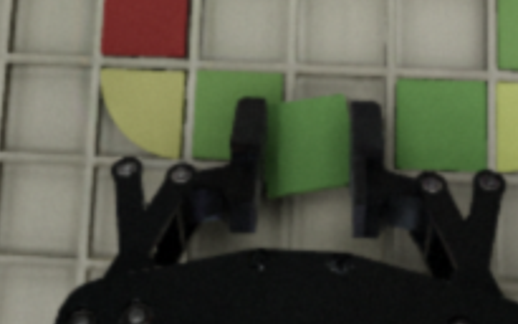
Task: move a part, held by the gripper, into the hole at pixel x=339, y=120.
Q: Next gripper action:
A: Swing the part's back end 18.1 degrees down in the image, pivoting on its leading end. Roll it 11.4 degrees clockwise, as seen from its back end. Move the part 9.4 mm right and 7.3 mm up in the image. Then push it straight in.
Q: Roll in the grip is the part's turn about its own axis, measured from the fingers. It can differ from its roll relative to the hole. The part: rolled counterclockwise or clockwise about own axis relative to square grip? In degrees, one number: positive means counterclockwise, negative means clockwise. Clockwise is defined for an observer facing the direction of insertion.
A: 10.9
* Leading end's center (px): [307, 146]
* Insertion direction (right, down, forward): [0.05, 0.14, 0.99]
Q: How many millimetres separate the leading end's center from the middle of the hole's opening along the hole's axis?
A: Can't tell exactly from nearly end-on: about 0 to 10 mm. A side view would help.
